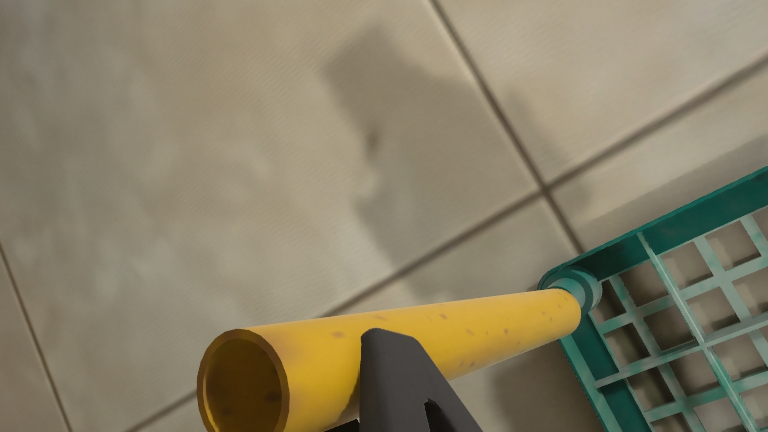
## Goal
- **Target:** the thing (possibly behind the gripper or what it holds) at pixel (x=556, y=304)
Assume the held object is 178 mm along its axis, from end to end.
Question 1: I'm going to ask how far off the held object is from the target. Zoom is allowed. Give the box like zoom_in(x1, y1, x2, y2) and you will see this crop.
zoom_in(490, 250, 610, 370)
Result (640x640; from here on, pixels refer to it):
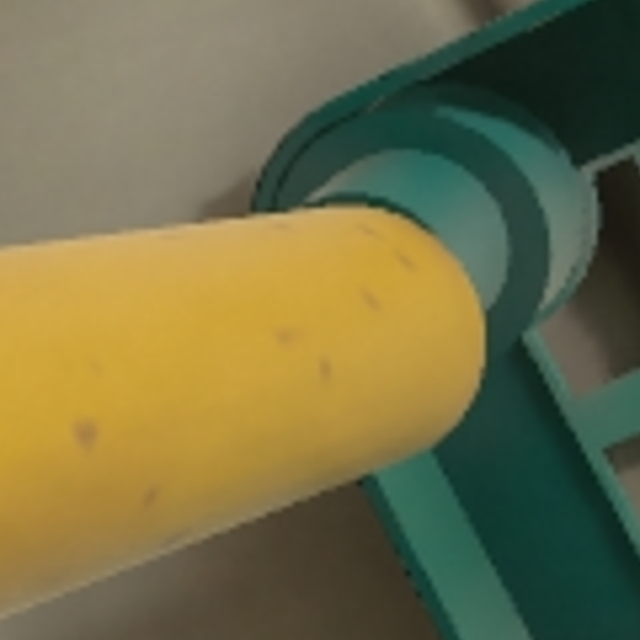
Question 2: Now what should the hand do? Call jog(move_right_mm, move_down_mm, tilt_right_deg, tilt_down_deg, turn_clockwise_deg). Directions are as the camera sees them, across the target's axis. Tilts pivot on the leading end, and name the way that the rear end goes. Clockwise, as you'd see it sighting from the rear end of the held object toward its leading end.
jog(-1.7, -1.6, 4, 6, 0)
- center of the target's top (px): [356, 291]
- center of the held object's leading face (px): [354, 334]
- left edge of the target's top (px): [256, 282]
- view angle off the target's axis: 15°
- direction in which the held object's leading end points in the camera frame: [0.52, 0.07, 0.85]
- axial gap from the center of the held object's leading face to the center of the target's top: 9.4 mm
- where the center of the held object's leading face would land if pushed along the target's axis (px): [378, 312]
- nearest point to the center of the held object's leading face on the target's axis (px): [332, 312]
